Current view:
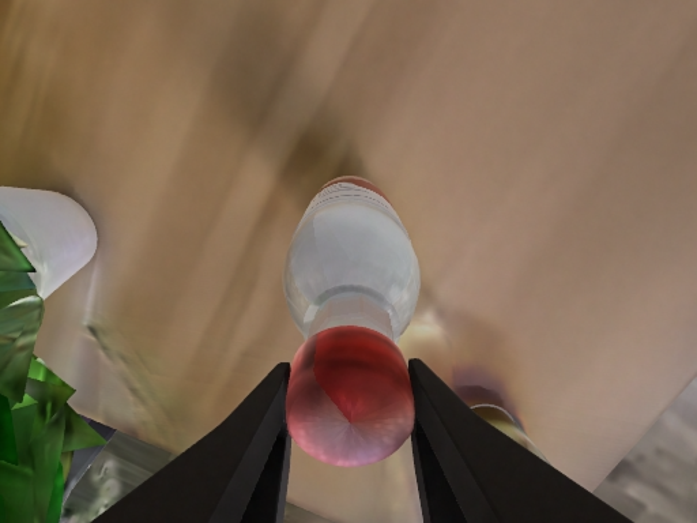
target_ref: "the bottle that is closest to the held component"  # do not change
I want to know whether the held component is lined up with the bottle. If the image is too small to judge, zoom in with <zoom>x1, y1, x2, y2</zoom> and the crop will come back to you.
<zoom>240, 250, 450, 460</zoom>
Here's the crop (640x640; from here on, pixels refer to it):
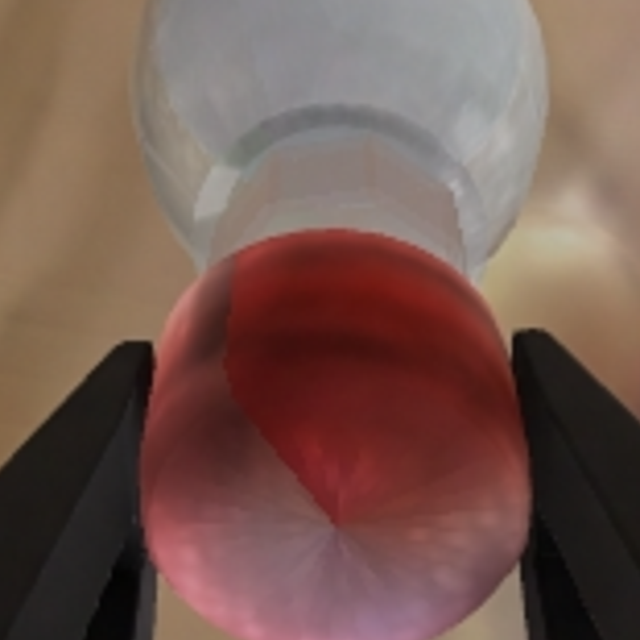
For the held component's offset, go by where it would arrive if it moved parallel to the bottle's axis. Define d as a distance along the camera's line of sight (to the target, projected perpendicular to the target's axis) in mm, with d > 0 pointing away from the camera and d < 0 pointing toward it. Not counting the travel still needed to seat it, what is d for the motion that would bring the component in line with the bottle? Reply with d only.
-1.6
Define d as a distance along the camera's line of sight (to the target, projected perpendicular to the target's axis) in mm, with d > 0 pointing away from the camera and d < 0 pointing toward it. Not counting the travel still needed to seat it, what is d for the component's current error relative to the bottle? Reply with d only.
1.6
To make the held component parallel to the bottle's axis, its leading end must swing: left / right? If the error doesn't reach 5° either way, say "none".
none
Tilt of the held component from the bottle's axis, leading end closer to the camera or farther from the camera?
closer
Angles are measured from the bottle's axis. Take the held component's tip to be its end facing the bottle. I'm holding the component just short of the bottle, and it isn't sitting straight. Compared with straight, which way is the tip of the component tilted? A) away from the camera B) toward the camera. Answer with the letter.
B
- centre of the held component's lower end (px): (333, 381)
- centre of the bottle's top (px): (340, 314)
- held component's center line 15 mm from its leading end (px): (337, 506)
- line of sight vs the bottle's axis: 29°
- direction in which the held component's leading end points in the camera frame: [-0.02, -0.42, 0.91]
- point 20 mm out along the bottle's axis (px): (342, 437)
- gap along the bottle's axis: 9.1 mm
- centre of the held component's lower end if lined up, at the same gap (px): (341, 365)
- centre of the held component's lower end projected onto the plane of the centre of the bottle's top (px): (333, 329)
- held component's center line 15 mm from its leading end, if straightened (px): (334, 485)
